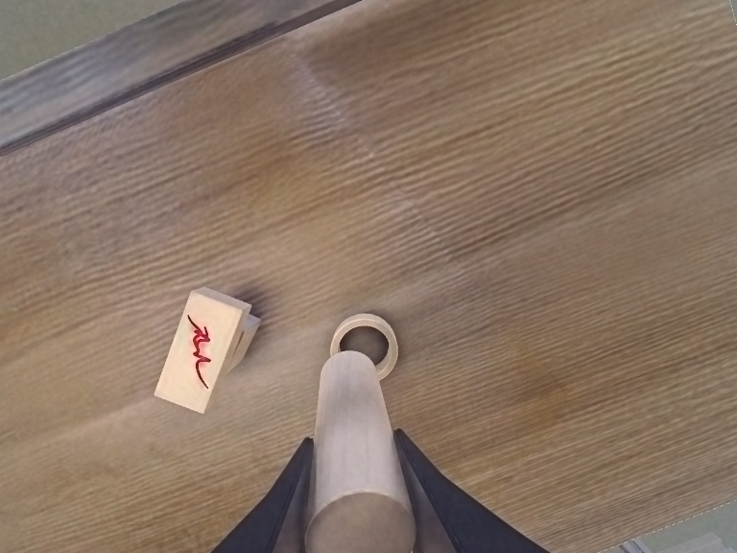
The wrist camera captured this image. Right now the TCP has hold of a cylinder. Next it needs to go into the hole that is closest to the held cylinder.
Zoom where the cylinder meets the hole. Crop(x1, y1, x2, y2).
crop(260, 253, 560, 553)
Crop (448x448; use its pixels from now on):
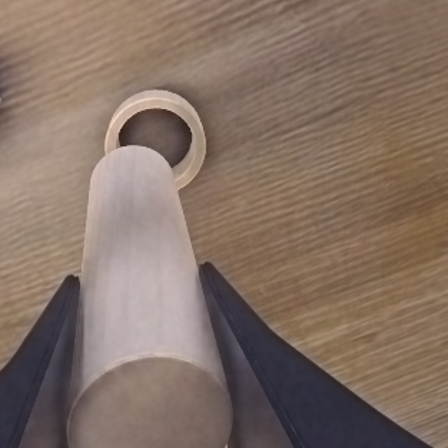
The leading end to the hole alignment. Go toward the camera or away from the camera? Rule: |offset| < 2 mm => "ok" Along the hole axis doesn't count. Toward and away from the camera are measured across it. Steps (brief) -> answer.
Leading end at (132, 185), hole at (155, 147)
Gap along the axis ≈ 30.2 mm
Pushed straight in, it lands at (135, 155)
Its miss has a component of 9.5 px away from the camera
Scale that way ≈ 2.34 px/mm
Offset = 9.5 / 2.34 = 4.1 mm
Final answer: Toward
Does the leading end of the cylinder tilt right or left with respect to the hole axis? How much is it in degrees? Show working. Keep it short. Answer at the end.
Leading end at (132, 185)
50 mm back along its center line: (139, 277)
If it were straight, that would be at (123, 264)
The difference has a component of 16.2 px right
At about 3.89 px/mm, that's 16.2 / 3.89 = 4.2 mm
Its back end leans asin(4.2 / 50) = 5° that way, so its leading end points left
Final answer: Left, 5°
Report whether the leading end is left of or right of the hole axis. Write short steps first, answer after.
Leading end at (132, 185), hole at (155, 147)
Gap along the axis ≈ 30.2 mm
Pushed straight in, it lands at (135, 155)
Its miss has a component of 19.0 px left
Scale that way ≈ 2.41 px/mm
Offset = 19.0 / 2.41 = 7.9 mm
Final answer: Left
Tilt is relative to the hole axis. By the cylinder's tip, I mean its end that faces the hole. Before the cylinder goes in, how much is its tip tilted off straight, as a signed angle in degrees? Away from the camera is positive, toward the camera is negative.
-4°
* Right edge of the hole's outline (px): (195, 149)
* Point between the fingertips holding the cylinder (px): (136, 279)
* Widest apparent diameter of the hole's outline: 81 px
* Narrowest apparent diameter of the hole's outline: 77 px
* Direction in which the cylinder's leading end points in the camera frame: [-0.09, -0.18, 0.98]
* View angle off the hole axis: 19°
